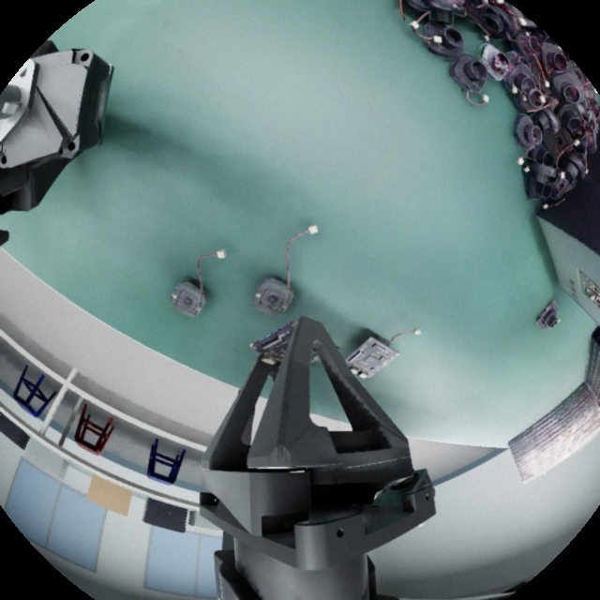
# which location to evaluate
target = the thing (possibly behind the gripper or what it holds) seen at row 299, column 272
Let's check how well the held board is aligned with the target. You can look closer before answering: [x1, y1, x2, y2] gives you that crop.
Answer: [210, 270, 380, 440]
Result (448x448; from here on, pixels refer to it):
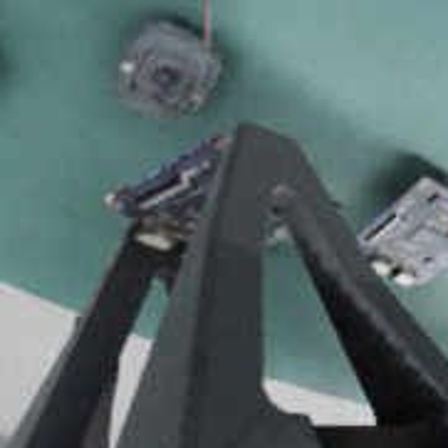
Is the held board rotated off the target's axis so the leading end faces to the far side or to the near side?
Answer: near side
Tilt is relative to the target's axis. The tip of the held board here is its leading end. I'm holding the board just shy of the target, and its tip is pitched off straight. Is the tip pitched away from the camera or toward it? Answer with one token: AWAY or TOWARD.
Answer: TOWARD
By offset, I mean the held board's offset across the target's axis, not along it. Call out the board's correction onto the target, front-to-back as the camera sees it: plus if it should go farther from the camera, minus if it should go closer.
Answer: -6.4 mm
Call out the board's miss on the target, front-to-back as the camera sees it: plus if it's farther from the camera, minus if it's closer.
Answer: +6.4 mm
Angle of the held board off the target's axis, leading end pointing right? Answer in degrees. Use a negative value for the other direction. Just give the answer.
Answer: 1.2
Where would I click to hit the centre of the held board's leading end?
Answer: (225, 202)
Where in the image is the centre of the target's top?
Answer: (164, 78)
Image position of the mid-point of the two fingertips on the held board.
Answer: (210, 178)
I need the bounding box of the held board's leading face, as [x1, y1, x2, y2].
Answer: [103, 126, 347, 257]
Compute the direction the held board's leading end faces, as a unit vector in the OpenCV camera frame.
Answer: [0.02, -0.74, 0.67]
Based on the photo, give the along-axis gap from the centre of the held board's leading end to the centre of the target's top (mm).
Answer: 36.4 mm
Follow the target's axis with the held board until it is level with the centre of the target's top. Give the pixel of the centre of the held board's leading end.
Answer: (224, 101)
